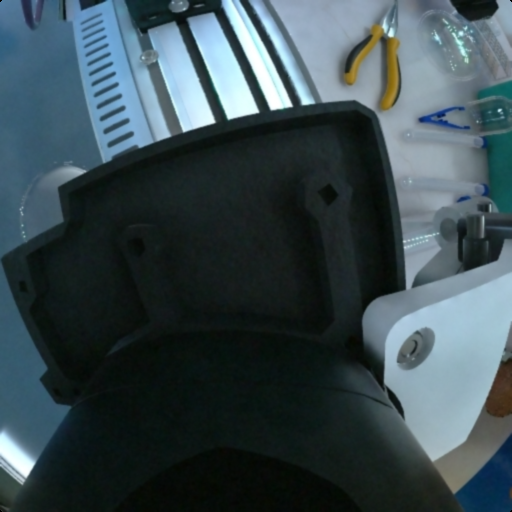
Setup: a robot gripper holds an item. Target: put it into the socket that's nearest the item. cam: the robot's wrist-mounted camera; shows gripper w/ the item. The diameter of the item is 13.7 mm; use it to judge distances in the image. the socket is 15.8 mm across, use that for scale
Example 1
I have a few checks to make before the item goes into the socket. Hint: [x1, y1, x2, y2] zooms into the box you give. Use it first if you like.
[390, 170, 490, 270]
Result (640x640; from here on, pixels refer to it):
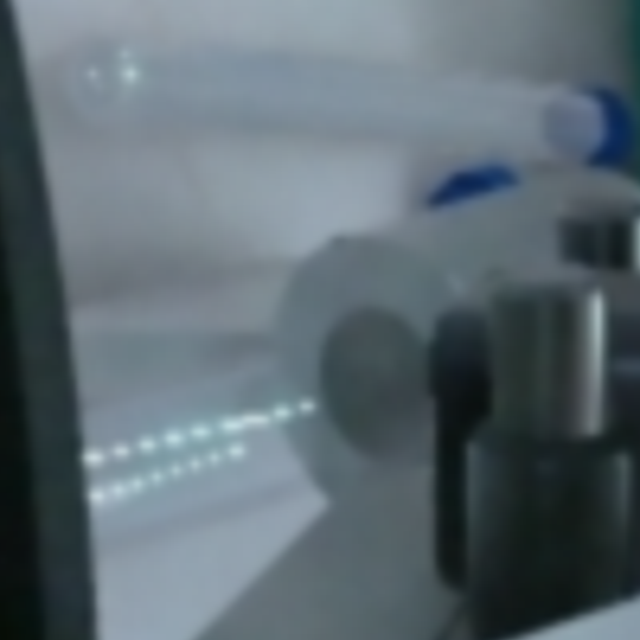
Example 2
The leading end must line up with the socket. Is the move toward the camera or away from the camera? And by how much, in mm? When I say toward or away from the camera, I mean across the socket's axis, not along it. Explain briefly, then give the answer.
Leading end at [275, 426], socket at [378, 385]
Gap along the axis ≈ 19.8 mm
Pushed straight in, it lands at [385, 381]
Its miss has a component of 8.2 px toward the camera
Scale that way ≈ 7.42 px/mm
Offset = 8.2 / 7.42 = 1.1 mm
=> 1.1 mm away
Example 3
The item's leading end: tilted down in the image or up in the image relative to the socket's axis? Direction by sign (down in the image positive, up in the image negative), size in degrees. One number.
4
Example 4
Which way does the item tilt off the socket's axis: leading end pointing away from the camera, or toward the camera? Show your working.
If it were straight, the item would be seen about 40° from end-on
It's seen about 53° from end-on
Its back end leans 53 - 40 = 13° away from the camera, so its leading end points toward the camera
=> Toward
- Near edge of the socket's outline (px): [434, 362]
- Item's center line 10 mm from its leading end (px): [194, 449]
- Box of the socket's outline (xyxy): [319, 306, 439, 463]
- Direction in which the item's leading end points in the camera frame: [0.97, -0.23, -0.07]
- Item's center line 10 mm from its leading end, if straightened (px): [211, 451]
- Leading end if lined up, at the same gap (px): [268, 429]
